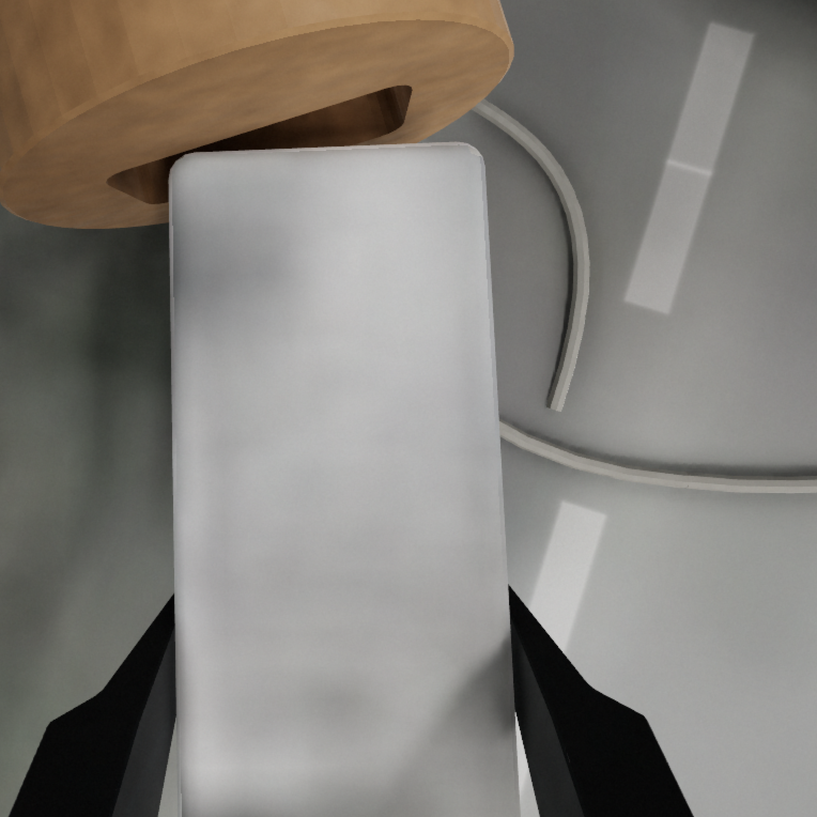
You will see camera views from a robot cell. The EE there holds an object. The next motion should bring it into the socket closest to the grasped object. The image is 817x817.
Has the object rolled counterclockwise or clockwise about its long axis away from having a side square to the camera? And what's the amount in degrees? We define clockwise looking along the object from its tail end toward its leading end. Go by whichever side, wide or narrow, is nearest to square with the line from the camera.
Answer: counterclockwise, 1 degree
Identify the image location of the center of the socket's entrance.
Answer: [267, 151]
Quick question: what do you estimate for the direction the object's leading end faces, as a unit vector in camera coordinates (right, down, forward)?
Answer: [-0.03, -1.00, 0.08]
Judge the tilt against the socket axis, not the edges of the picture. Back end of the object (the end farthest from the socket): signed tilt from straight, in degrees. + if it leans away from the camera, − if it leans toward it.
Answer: -3°
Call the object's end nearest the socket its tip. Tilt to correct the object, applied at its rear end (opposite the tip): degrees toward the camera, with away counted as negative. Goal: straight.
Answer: -3°
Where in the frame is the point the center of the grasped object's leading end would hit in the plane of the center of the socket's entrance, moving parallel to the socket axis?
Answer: [317, 131]
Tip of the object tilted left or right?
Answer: Right
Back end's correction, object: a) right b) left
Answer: a
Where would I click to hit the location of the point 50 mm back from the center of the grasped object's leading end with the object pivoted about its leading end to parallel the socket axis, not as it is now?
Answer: [402, 412]
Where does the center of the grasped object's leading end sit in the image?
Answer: [327, 163]
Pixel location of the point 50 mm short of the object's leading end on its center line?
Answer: [335, 425]
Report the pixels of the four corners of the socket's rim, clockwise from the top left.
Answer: [96, 179], [416, 78], [401, 130], [153, 207]
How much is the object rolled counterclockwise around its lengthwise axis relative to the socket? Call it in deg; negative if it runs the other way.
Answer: -1
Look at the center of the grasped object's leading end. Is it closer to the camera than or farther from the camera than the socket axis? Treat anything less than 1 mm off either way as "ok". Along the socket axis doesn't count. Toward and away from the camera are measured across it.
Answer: closer
